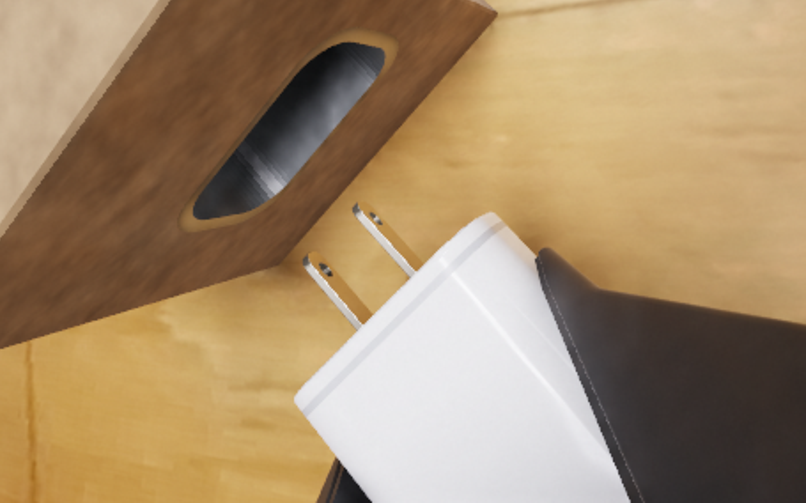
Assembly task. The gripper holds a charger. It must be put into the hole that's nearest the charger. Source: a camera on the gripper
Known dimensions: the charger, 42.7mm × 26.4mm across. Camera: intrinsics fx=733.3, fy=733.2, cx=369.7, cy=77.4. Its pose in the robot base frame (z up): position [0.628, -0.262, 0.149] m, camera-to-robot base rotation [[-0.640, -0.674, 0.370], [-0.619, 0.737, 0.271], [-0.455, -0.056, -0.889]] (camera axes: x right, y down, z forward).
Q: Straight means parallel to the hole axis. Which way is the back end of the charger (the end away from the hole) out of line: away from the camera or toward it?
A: Away from the camera
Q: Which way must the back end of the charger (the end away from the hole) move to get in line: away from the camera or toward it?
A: Toward it
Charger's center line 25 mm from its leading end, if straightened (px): (430, 347)
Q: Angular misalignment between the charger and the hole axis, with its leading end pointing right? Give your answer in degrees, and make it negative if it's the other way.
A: -1
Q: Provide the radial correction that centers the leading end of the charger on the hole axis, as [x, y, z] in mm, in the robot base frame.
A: [0.0, -4.6, -2.7]
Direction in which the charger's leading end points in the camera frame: [-0.66, -0.69, 0.30]
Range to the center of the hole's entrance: 13.5 cm
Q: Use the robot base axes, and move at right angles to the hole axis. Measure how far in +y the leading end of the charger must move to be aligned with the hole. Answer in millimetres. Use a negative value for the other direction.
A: -4.6
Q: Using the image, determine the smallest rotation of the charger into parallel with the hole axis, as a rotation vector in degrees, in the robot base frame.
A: [0, 4, 1]
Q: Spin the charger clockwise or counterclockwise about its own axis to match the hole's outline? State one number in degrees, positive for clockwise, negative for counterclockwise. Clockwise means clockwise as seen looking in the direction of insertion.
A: -7
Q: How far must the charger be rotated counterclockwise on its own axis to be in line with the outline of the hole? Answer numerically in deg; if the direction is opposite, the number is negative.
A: 7
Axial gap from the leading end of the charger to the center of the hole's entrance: 18.5 mm
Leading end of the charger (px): (332, 229)
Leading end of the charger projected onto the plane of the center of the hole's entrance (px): (268, 152)
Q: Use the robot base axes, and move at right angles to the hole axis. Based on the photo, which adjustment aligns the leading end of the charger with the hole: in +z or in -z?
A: -z
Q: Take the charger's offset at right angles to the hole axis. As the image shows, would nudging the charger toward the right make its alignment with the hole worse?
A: No
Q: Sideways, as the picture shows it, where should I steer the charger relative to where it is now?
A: Further right
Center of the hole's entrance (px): (292, 134)
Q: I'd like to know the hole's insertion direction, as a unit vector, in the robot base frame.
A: [1.00, 0.00, 0.00]
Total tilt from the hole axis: 4 degrees
